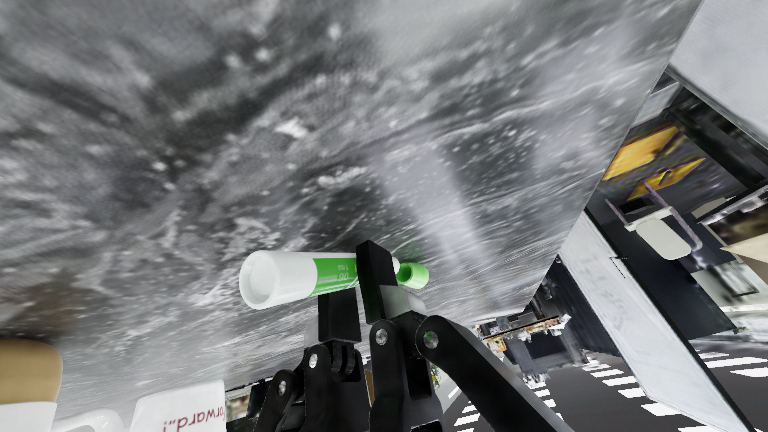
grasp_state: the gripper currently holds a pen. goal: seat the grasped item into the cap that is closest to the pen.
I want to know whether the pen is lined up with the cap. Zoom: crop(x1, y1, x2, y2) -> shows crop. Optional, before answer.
crop(360, 220, 460, 320)
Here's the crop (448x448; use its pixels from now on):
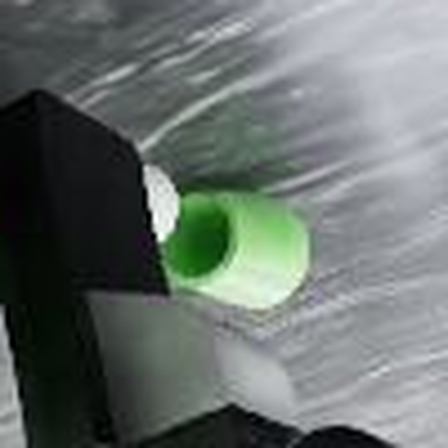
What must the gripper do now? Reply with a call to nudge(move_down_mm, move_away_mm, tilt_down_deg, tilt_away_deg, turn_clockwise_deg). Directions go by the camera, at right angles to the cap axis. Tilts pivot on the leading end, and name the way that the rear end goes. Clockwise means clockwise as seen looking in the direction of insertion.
nudge(3.4, -4.1, -8, 10, 0)
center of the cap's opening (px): (194, 235)
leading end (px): (173, 207)
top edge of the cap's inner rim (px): (203, 195)
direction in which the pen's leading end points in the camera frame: [0.43, 0.13, 0.89]
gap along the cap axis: 1.3 mm
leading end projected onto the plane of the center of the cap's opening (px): (177, 208)
